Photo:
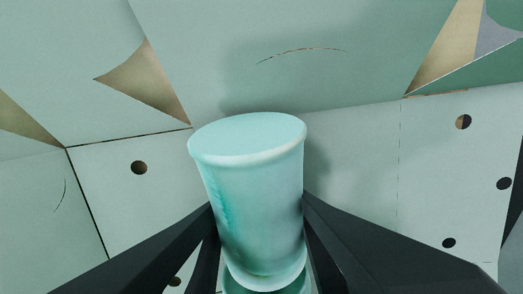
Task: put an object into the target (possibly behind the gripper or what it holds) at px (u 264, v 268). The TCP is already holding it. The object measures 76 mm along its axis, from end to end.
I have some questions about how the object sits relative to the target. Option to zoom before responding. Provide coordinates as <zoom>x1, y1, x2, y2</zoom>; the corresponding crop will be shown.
<zoom>140, 4, 430, 294</zoom>
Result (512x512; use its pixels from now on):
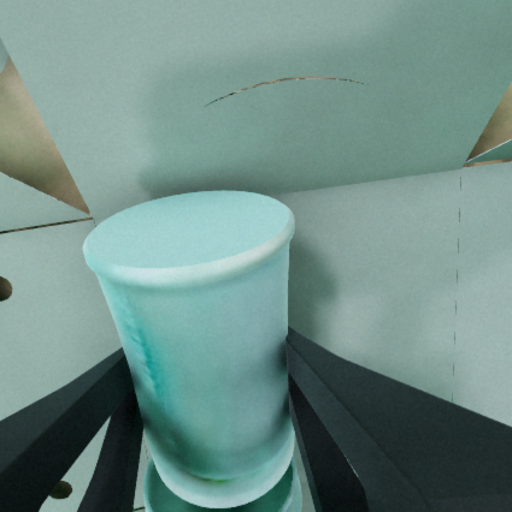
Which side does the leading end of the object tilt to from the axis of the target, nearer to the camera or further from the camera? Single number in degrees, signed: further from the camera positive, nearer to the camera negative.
11
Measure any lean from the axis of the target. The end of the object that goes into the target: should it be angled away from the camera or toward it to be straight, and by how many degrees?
Toward the camera, 11°
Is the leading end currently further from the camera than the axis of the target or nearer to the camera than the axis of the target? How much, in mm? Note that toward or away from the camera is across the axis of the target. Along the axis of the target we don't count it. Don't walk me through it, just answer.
3.0 mm further
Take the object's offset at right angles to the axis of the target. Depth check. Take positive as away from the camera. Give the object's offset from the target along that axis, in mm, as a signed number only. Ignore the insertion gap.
+3.0
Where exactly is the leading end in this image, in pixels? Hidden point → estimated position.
(222, 433)
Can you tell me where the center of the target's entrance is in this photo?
(219, 467)
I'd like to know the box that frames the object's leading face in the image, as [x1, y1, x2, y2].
[152, 380, 294, 508]
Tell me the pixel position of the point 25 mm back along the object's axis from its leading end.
(213, 377)
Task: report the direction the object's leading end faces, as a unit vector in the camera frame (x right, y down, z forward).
[0.12, 0.89, 0.43]
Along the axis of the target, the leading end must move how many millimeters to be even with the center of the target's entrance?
10.3 mm
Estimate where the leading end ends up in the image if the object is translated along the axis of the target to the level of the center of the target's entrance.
(226, 458)
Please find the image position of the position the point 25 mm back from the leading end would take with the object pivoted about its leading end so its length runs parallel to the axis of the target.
(212, 367)
